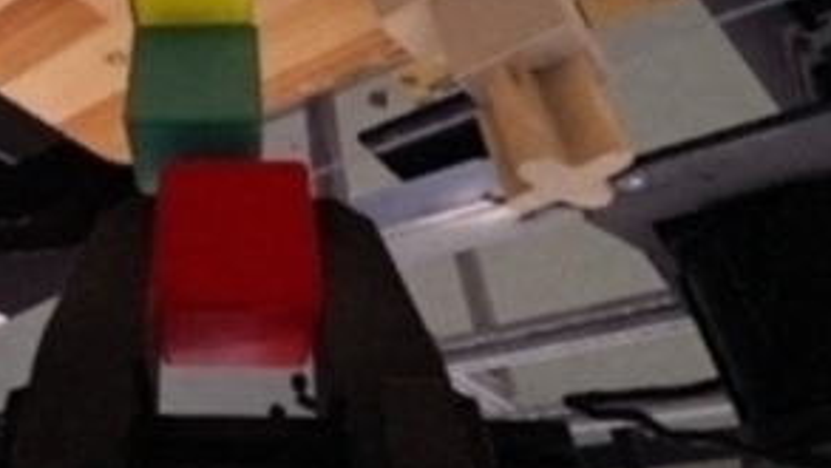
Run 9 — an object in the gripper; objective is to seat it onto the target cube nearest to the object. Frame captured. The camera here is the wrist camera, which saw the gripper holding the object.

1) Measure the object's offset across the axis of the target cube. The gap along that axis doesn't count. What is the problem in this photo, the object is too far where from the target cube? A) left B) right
B
